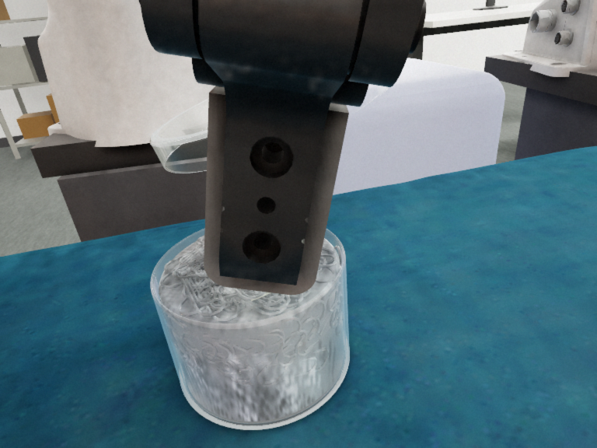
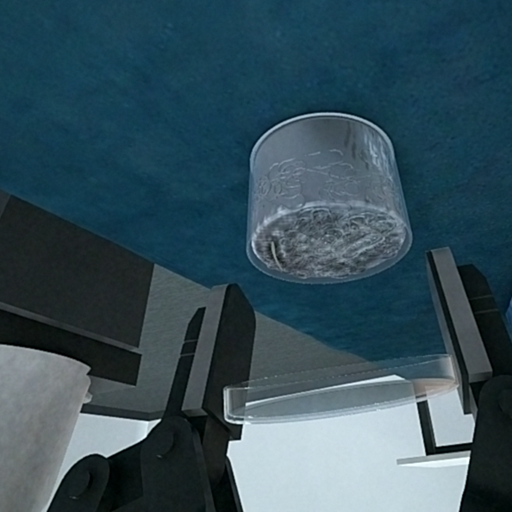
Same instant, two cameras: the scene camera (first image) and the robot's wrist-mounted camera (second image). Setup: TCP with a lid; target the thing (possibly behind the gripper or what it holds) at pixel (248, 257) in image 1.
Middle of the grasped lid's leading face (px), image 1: (276,115)
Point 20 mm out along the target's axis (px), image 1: (238,197)
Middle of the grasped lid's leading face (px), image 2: (338,370)
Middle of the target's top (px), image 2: (330,251)
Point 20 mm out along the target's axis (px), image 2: (334,306)
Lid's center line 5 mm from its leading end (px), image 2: (341,390)
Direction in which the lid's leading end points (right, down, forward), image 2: [-0.13, -0.92, 0.37]
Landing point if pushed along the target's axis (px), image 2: (327,232)
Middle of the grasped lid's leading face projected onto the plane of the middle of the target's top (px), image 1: (292,258)

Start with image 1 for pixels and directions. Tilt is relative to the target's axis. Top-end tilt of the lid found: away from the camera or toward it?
The top end is tilted 2° away from the camera.

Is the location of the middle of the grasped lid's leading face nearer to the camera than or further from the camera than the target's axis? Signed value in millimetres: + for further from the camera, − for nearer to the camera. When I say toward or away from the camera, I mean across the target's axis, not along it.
-4

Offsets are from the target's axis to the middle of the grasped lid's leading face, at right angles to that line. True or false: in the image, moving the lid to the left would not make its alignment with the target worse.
True

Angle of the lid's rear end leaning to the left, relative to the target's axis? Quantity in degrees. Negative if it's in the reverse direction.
15

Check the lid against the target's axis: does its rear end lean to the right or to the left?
Left

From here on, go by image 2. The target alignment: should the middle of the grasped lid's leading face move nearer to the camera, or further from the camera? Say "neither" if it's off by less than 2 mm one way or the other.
Further

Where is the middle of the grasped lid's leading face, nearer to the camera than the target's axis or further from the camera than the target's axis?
Nearer
